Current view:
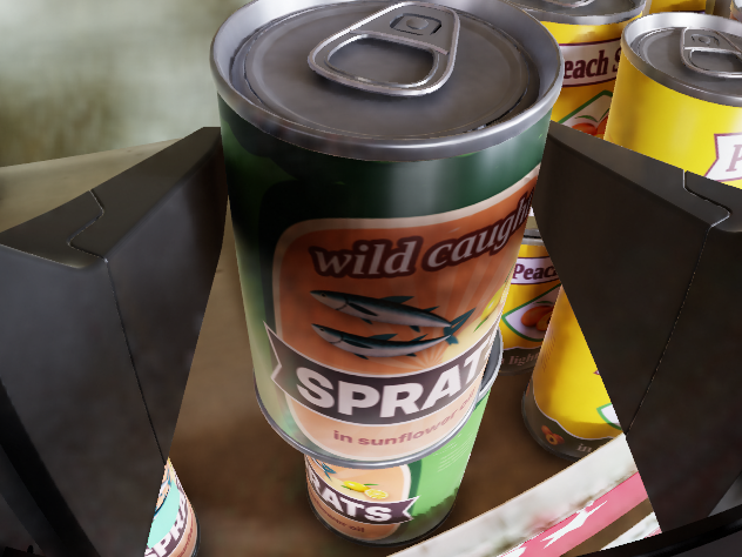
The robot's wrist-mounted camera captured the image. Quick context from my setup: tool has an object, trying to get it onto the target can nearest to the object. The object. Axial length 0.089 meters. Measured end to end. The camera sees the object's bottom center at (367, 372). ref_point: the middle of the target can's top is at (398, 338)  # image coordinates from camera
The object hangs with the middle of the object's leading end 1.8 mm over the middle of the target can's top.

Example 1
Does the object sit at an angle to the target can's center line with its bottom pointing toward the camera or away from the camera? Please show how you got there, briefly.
If it were straight, the object would be seen about 35° from end-on
It's seen about 33° from end-on
Its rear end leans 35 - 33 = 2° toward the camera, so its bottom points away from the camera
So: Away

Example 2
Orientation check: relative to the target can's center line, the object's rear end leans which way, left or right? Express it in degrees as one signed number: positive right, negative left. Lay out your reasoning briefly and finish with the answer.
Bottom at (367, 372)
50 mm back along its center line: (377, 227)
If it were straight, that would be at (373, 218)
The difference has a component of 4.5 px right
At about 5.42 px/mm, that's 4.5 / 5.42 = 0.8 mm
Its rear end leans asin(0.8 / 50) = 1° that way, so its bottom points left
So: +1

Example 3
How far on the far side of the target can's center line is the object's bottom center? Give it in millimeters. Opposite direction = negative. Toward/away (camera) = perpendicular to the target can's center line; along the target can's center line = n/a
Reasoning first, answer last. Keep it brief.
Bottom at (367, 372), target can at (398, 338)
Gap along the axis ≈ 1.8 mm
Pushed straight on, it lands at (367, 376)
Its miss has a component of 39.8 px toward the camera
Scale that way ≈ 3.11 px/mm
Offset = 39.8 / 3.11 = 12.8 mm
So: -12.8

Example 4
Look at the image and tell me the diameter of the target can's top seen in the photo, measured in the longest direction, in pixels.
212 px

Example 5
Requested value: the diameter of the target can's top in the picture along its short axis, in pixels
158 px
